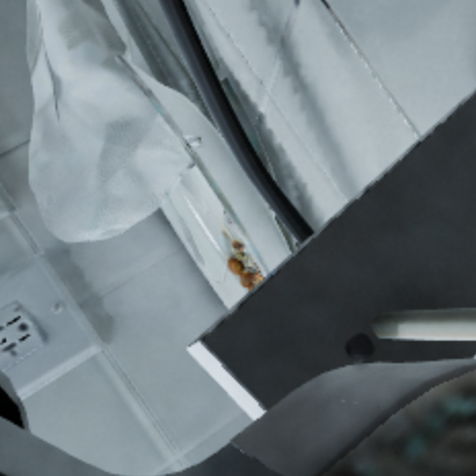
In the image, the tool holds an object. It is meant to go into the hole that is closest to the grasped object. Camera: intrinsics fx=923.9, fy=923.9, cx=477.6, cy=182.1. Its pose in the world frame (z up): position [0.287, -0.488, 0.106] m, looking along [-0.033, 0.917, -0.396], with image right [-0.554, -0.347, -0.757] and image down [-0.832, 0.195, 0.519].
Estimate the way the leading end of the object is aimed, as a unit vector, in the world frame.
[0.05, 1.00, -0.02]

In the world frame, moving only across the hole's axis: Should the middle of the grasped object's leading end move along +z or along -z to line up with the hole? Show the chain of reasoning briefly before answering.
Move right ≈ -3.1 mm, along [-0.59, 0.00, -0.81]
Move down in the image ≈ 4.0 mm, along [-0.81, 0.00, 0.59]
z: -3.1 × -0.81 + 4.0 × 0.59 = 4.9 mm
Answer: +z

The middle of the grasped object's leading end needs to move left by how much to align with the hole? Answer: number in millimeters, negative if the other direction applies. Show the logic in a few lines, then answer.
Leading end at (383, 325), hole at (360, 348)
Gap along the axis ≈ 4.9 mm
Pushed straight in, it lands at (377, 326)
Its miss has a component of 16.5 px right
Scale that way ≈ 5.26 px/mm
Offset = 16.5 / 5.26 = 3.1 mm
Answer: 3.1

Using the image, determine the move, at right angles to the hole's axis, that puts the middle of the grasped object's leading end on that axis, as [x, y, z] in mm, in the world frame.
[-1.4, 0.0, 4.9]

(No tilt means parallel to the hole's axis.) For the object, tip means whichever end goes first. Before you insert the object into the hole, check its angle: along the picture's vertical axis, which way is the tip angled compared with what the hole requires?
Up

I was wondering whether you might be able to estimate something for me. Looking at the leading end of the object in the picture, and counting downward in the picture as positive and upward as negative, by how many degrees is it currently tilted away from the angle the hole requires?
-3°

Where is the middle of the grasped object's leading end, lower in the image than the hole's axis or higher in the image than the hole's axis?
higher

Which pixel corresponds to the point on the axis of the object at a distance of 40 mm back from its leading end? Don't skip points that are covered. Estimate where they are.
(459, 324)

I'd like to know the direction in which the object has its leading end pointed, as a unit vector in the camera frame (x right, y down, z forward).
[-0.36, 0.14, 0.92]

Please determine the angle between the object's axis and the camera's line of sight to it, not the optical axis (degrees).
15°

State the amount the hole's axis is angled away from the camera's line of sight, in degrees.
13°

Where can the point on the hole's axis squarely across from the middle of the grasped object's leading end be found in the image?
(366, 347)
